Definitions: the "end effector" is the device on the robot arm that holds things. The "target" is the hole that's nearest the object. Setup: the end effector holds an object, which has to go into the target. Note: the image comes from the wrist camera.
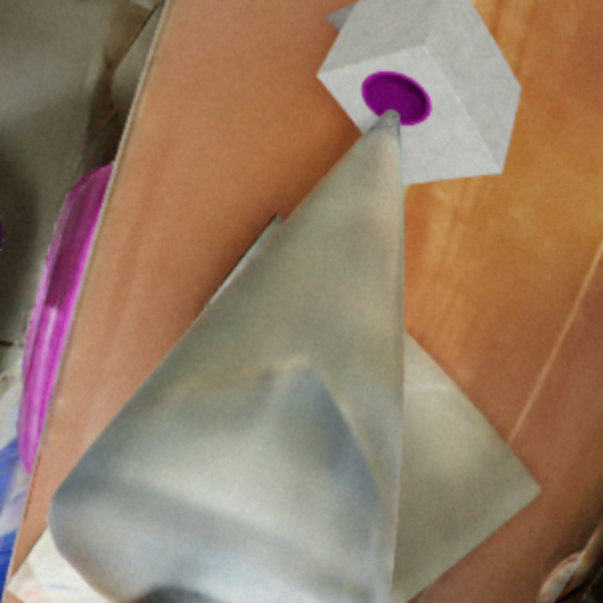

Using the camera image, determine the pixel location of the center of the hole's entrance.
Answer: (396, 98)

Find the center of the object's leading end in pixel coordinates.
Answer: (393, 111)

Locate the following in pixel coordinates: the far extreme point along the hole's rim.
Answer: (388, 118)

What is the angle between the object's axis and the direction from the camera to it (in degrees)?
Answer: 38 deg

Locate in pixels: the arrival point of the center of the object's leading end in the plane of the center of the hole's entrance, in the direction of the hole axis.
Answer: (400, 95)

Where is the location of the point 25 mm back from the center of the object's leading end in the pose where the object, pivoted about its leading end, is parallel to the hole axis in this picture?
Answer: (371, 164)

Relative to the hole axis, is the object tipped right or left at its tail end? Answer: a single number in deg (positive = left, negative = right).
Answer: -1

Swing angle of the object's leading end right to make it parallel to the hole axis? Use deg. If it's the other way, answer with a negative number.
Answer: 1

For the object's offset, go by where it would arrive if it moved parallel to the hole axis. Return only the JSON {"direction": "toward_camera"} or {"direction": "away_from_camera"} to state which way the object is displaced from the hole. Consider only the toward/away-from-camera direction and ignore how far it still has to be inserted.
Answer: {"direction": "toward_camera"}

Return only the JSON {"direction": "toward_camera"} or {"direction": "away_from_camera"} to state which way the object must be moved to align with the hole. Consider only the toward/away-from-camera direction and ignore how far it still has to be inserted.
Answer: {"direction": "away_from_camera"}

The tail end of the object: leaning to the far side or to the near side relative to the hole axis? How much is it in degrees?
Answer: near side, 1 deg
